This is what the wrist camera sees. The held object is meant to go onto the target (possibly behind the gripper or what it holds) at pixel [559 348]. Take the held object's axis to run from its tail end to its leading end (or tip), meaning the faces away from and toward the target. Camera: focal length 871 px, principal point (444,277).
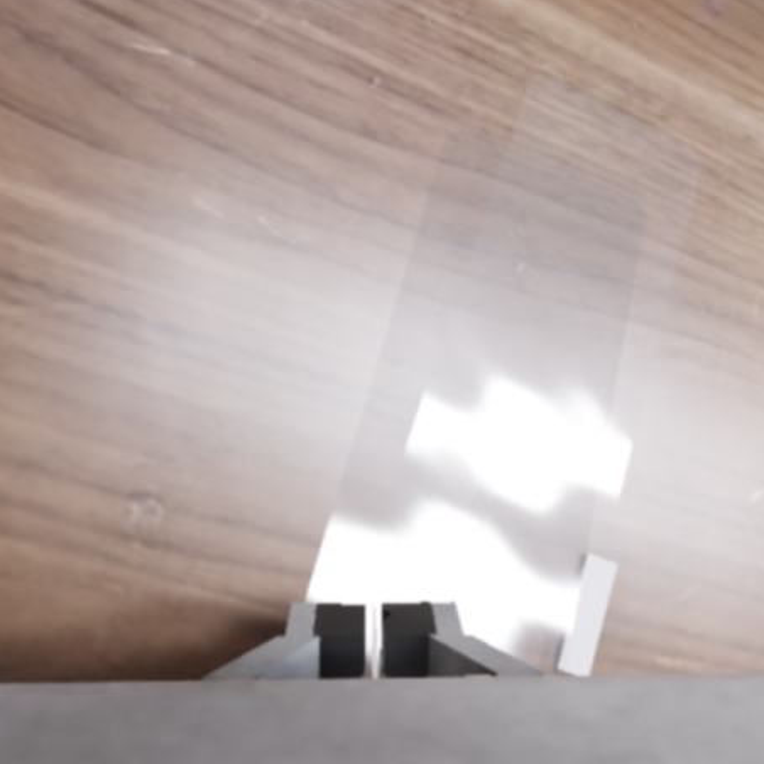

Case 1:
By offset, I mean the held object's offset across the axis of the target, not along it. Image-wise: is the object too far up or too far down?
Too far down
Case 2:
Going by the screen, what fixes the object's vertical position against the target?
Bring it higher
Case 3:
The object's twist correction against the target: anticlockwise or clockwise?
The twist correction is clockwise.
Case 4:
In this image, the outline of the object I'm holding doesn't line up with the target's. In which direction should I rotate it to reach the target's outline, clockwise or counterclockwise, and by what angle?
Clockwise, 1.7°.
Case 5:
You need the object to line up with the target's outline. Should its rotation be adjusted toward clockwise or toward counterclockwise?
It should be adjusted toward clockwise.
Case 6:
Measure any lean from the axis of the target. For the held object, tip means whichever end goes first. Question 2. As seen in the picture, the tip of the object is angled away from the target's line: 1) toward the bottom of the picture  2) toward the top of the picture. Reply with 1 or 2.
1
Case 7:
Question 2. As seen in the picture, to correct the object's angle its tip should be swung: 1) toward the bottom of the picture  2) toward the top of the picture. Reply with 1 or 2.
2
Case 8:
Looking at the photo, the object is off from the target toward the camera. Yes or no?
Yes
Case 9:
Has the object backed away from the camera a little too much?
No
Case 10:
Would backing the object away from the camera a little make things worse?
No
